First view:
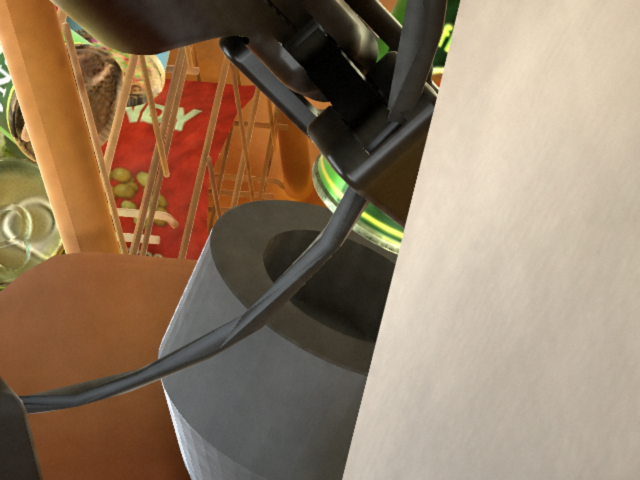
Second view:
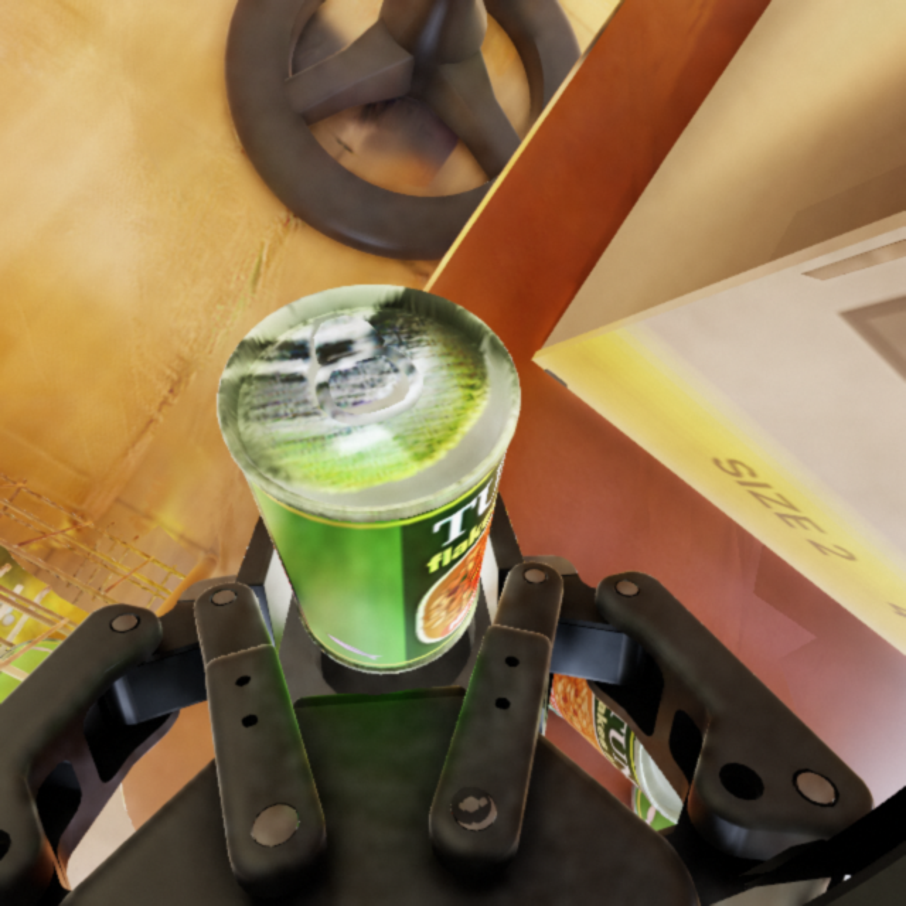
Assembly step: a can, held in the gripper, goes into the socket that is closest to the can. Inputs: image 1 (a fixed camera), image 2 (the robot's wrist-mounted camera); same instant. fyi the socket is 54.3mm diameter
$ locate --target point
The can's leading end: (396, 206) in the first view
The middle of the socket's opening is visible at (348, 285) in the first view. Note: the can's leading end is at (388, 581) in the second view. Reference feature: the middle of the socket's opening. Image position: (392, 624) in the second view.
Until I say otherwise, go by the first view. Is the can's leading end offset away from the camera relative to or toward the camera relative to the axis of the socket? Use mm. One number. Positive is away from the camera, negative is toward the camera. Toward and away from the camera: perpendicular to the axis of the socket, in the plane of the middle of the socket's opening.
2
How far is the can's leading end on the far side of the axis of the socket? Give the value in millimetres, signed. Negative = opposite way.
2
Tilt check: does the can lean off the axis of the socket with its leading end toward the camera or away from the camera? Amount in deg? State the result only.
1° away
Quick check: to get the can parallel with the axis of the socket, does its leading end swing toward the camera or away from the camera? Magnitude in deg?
1° toward
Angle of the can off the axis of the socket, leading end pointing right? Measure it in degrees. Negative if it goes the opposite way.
-1
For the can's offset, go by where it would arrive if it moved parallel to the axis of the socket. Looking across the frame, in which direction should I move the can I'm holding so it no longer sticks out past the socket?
To the left.
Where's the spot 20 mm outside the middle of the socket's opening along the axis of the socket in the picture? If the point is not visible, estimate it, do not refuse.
(376, 231)
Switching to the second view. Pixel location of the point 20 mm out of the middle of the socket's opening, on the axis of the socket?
(389, 601)
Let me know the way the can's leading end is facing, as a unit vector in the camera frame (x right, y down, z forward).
[-0.05, 0.57, 0.82]
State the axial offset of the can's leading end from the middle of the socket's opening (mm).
29
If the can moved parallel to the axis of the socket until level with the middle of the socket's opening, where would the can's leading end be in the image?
(393, 616)
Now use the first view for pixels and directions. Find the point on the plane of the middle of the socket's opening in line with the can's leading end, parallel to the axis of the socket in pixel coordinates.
(356, 286)
